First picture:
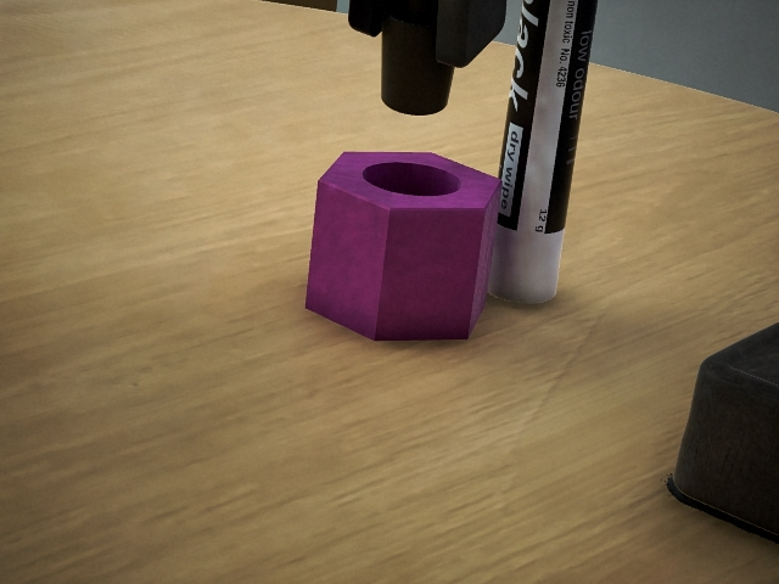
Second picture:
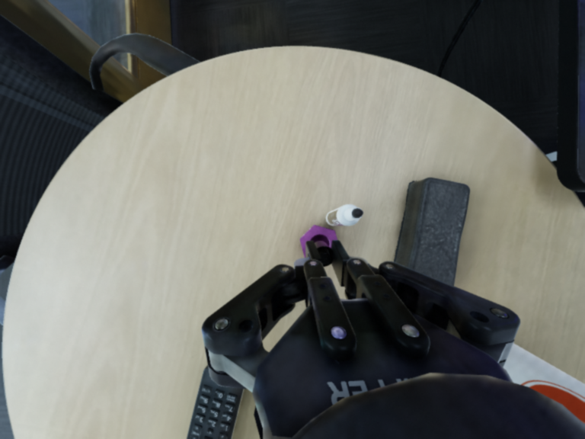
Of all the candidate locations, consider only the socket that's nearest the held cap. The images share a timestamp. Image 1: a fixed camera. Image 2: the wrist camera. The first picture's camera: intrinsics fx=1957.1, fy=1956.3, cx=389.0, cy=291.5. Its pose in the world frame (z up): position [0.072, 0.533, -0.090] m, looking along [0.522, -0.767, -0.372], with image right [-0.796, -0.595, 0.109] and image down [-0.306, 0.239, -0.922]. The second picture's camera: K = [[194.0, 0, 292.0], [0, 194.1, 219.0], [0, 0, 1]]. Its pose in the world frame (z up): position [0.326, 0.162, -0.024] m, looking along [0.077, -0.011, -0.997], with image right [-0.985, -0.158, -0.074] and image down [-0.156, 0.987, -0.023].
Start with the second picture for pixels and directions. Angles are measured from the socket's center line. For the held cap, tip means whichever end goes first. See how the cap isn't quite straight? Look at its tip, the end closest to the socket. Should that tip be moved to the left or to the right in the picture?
Right
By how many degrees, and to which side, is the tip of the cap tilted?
5° to the left
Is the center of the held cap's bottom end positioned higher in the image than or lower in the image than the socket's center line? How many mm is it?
Lower, 1 mm
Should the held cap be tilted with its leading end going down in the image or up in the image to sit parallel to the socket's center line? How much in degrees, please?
Down, 11°
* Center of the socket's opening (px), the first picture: x=412, y=178
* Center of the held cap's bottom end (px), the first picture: x=414, y=99
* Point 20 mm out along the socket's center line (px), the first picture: x=422, y=94
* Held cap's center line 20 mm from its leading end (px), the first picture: x=422, y=19
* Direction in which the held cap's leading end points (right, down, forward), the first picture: [-0.09, 0.83, 0.56]
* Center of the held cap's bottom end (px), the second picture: x=319, y=248
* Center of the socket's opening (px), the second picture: x=319, y=245
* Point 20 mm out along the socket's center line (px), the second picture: x=321, y=247
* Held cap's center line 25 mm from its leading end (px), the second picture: x=324, y=257
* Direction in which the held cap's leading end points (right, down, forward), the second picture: [-0.01, -0.17, 0.99]
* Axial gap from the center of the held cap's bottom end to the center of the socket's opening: 19 mm
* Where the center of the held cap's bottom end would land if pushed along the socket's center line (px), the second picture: x=318, y=246
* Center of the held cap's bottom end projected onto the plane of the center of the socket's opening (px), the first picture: x=404, y=178
